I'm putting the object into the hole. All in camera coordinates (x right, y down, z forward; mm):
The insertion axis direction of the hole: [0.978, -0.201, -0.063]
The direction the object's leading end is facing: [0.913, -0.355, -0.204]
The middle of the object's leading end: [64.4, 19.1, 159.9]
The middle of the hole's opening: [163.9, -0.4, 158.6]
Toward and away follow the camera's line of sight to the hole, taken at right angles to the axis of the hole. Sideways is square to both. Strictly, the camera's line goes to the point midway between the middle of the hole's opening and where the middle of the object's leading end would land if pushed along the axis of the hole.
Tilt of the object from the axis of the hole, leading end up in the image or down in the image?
Up
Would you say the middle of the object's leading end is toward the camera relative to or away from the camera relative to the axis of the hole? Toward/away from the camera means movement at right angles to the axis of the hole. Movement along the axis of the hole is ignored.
Toward
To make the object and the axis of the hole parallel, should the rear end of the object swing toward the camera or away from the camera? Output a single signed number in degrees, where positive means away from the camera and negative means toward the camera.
-10
